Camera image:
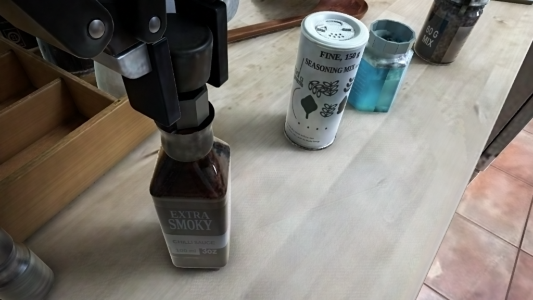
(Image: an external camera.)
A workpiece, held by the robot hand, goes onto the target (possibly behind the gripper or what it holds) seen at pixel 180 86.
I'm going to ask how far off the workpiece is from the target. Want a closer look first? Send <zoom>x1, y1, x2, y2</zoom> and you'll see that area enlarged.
<zoom>90, 30, 220, 160</zoom>
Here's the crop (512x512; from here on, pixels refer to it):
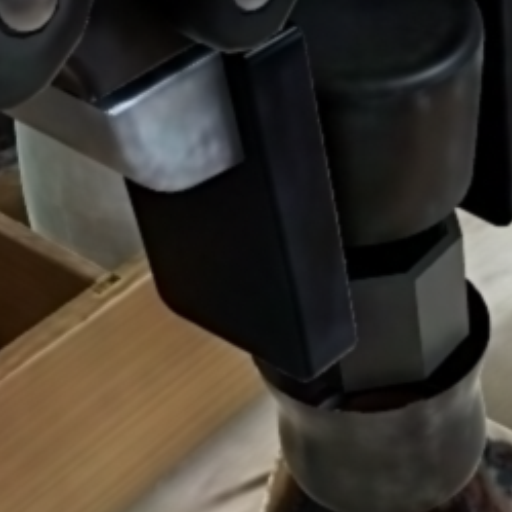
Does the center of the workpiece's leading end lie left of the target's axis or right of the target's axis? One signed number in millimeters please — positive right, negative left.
-0.3
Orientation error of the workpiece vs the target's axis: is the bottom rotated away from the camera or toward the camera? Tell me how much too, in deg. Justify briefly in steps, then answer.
Bottom at (344, 160)
10 mm back along its center line: (340, 79)
If it were straight, that would be at (332, 77)
The difference has a component of 2.4 px toward the camera
At about 5.81 px/mm, that's 2.4 / 5.81 = 0.4 mm
Its rear end leans asin(0.4 / 10) = 2° that way, so its bottom points away from the camera
=> 2° away
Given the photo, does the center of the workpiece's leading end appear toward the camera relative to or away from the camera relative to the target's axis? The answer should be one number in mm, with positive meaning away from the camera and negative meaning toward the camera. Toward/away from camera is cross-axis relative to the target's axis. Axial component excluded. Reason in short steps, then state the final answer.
Bottom at (344, 160), target at (356, 222)
Gap along the axis ≈ 3.4 mm
Pushed straight on, it lands at (348, 186)
Its miss has a component of 37.1 px away from the camera
Scale that way ≈ 6.02 px/mm
Offset = 37.1 / 6.02 = 6.2 mm
=> 6.2
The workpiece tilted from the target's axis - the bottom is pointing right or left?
left
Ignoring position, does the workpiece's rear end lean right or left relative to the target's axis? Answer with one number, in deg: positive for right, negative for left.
4
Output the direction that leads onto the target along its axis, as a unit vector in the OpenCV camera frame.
[-0.08, 0.65, 0.76]
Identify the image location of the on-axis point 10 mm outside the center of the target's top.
(344, 142)
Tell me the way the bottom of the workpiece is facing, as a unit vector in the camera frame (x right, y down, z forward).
[-0.16, 0.62, 0.77]
